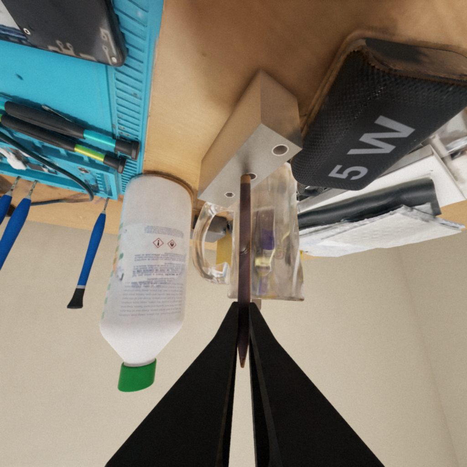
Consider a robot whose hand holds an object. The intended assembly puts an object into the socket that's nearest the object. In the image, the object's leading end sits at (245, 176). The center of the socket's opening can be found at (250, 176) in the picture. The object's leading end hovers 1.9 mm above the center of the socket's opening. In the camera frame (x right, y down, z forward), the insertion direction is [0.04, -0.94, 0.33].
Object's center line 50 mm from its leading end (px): (244, 235)
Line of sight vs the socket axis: 53.0°
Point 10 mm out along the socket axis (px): (250, 187)
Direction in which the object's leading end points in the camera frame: [0.04, -0.92, 0.39]
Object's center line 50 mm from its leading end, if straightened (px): (244, 236)
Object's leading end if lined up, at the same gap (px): (250, 178)
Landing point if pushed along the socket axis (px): (245, 174)

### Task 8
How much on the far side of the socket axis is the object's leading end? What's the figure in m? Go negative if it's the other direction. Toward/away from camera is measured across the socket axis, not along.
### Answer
-0.0031

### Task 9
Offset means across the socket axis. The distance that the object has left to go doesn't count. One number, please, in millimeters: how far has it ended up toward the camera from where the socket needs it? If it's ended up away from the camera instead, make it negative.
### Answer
+3.1 mm

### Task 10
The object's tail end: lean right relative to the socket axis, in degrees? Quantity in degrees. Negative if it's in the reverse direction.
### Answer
0.2

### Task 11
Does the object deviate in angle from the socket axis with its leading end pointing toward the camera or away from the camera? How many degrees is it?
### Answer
Away, 3.1°

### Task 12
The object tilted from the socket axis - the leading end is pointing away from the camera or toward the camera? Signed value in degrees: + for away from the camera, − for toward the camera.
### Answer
3.1
